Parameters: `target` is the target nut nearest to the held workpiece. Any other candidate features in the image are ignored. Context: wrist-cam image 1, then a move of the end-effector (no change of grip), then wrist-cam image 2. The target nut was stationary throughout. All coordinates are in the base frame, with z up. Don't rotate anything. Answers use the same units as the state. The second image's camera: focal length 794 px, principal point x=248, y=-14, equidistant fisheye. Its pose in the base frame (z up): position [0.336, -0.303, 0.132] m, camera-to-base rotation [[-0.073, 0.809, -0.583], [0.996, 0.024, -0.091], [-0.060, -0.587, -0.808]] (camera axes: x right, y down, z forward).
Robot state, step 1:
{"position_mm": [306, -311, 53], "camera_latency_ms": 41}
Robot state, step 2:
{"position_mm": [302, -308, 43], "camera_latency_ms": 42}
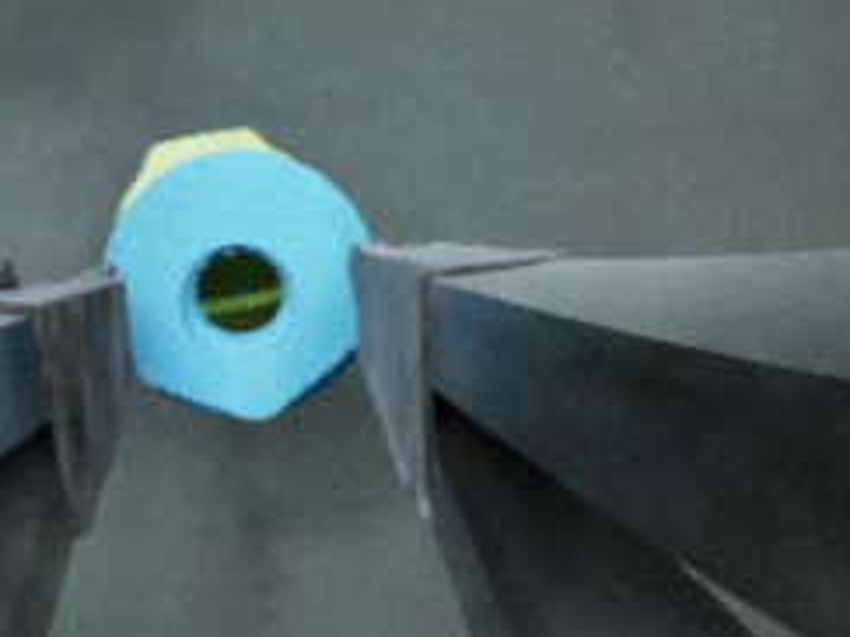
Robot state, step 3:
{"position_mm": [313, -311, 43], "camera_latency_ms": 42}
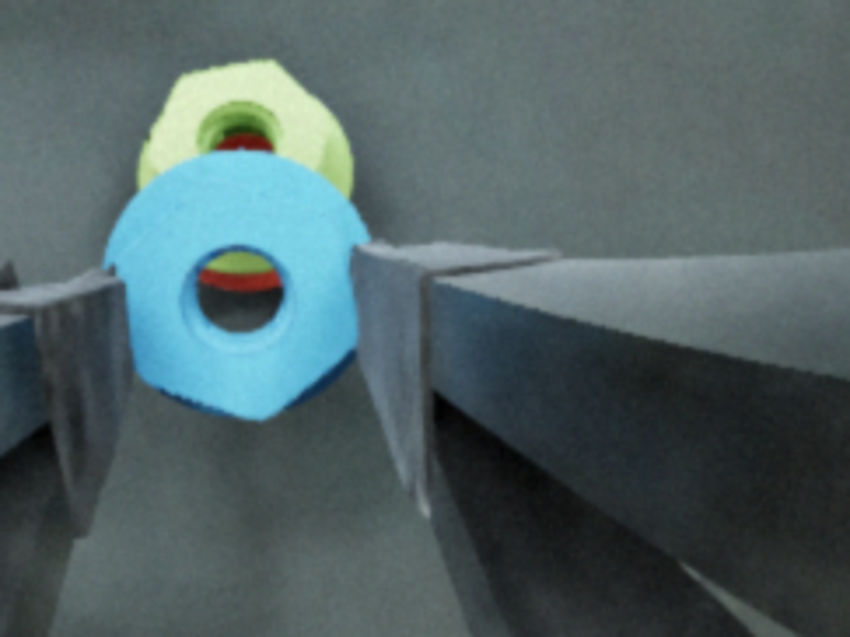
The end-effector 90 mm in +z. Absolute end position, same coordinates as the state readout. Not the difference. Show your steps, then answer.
Now at [313, -311, 43]
Move by [0, 0, 90]
x: 313 + 0 = 313
y: -311 + 0 = -311
z: 43 + 90 = 133
=> [313, -311, 133]
